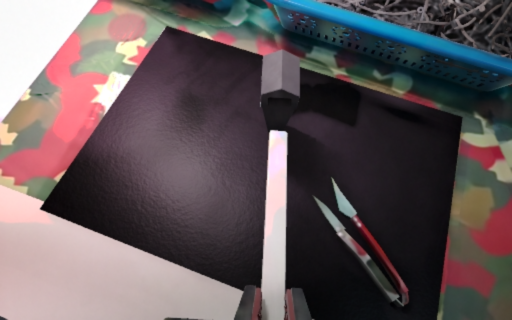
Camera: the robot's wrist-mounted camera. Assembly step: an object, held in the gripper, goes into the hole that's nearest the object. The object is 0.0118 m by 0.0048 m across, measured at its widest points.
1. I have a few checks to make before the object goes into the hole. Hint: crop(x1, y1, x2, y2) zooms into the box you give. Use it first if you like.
crop(200, 50, 350, 200)
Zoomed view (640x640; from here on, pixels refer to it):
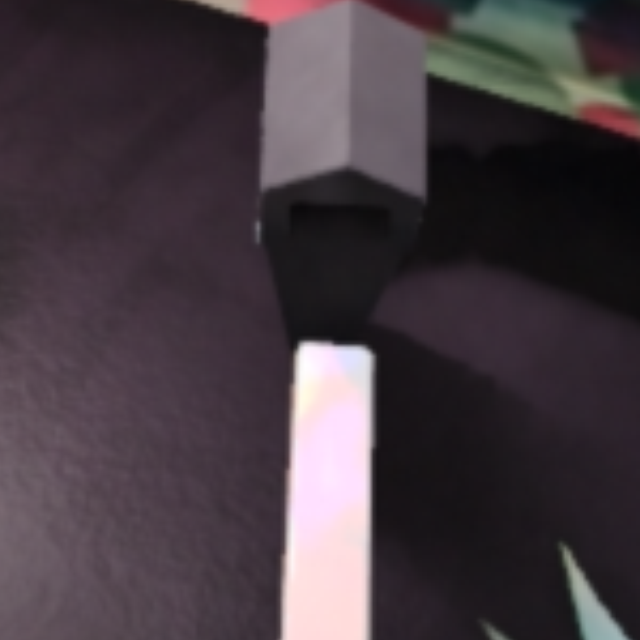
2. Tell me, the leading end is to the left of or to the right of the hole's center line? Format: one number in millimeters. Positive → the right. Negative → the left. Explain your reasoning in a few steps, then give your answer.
Leading end at [334, 352], hole at [339, 222]
Gap along the axis ≈ 21.1 mm
Pushed straight in, it lands at [336, 239]
Its miss has a component of 2.2 px to the left
Scale that way ≈ 6.26 px/mm
Offset = 2.2 / 6.26 = 0.4 mm
So: -0.4
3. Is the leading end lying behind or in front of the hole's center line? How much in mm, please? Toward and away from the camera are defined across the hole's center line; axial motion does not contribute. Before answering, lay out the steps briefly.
Leading end at [334, 352], hole at [339, 222]
Gap along the axis ≈ 21.1 mm
Pushed straight in, it lands at [336, 239]
Its miss has a component of 17.3 px away from the viewer
Scale that way ≈ 3.59 px/mm
Offset = 17.3 / 3.59 = 4.8 mm
So: Behind, 4.8 mm
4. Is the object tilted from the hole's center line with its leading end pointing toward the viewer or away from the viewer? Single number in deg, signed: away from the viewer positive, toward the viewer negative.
+9
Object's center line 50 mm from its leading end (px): [325, 634]
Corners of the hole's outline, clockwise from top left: [289, 201], [394, 207], [388, 241], [285, 236]
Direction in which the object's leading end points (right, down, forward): [0.06, -0.82, 0.57]
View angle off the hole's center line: 55 degrees
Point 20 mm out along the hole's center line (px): [336, 330]
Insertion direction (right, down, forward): [0.05, -0.90, 0.43]
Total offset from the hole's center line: 4.8 mm
